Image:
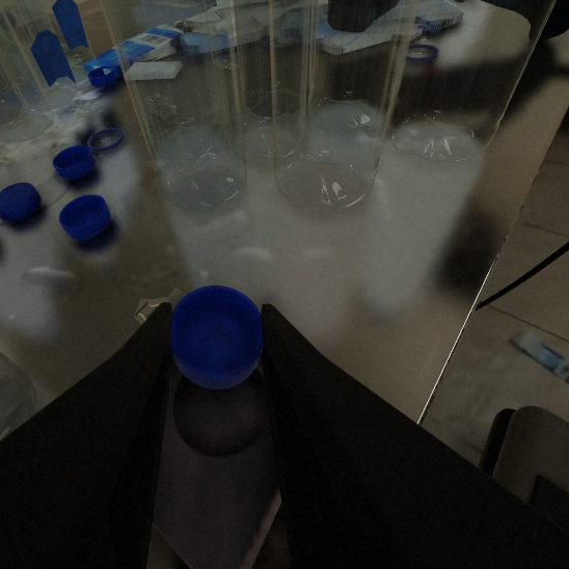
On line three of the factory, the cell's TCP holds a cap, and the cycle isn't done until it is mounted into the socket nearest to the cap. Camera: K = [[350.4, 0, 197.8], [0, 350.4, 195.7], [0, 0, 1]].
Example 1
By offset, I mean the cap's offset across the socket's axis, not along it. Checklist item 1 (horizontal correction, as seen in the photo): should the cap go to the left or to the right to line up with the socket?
Left
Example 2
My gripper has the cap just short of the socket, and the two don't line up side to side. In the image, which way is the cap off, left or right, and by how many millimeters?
Right, 4.6 mm
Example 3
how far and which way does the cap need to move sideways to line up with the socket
4.6 mm left
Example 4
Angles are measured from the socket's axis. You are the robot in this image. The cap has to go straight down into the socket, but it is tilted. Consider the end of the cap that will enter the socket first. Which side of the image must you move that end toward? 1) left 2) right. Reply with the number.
2
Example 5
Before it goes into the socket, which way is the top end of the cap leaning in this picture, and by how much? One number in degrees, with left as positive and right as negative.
-8°
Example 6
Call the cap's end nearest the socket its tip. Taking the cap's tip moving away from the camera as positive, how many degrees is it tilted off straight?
3°
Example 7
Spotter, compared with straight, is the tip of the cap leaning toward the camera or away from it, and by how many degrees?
Away from the camera, 3°
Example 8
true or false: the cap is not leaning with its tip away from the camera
false
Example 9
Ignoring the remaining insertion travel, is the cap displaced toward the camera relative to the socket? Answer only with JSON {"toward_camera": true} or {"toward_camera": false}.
{"toward_camera": false}
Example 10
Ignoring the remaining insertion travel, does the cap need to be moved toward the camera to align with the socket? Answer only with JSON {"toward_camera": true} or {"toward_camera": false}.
{"toward_camera": true}
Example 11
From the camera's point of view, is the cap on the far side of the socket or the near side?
The far side
